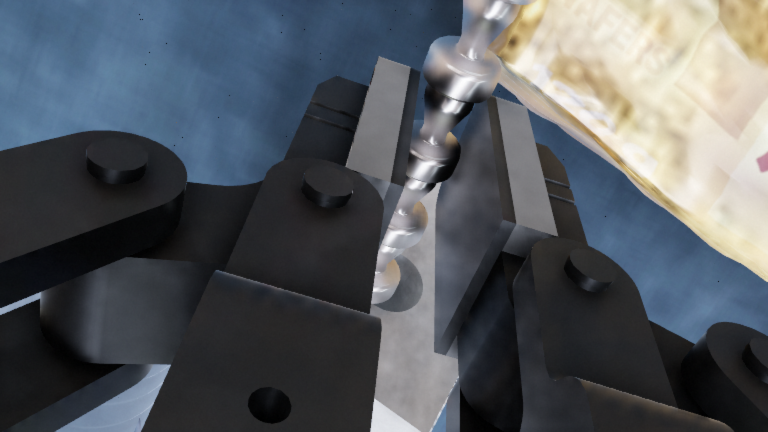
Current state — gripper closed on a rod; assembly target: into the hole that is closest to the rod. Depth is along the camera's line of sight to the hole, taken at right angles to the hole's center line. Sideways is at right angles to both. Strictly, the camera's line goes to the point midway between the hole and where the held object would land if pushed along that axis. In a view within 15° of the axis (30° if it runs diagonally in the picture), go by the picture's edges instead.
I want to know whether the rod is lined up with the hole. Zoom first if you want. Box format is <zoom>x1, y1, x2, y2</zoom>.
<zoom>240, 90, 510, 360</zoom>
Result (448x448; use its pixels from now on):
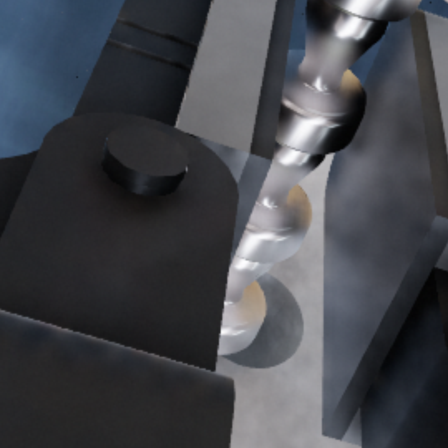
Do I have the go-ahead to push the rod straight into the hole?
No. Tilt the rod's tail end 6 degrees right and 7 degrees towards the camera, pivoting on its leading end. Move the rod 3.5 mm right and 5.5 mm away from the camera. Then slide it straight in.
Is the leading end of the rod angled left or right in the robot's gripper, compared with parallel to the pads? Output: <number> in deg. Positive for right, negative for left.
0
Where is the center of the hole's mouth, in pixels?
(249, 315)
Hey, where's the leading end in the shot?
(211, 319)
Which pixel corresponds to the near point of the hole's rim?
(222, 356)
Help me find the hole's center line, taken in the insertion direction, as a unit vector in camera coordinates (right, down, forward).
[-0.33, 0.56, 0.76]
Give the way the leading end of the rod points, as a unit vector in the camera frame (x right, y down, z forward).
[-0.29, 0.69, 0.66]
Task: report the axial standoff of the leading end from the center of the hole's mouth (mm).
2.6 mm
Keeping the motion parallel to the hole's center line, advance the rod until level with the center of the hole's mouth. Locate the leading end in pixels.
(204, 330)
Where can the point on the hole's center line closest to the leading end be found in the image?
(256, 304)
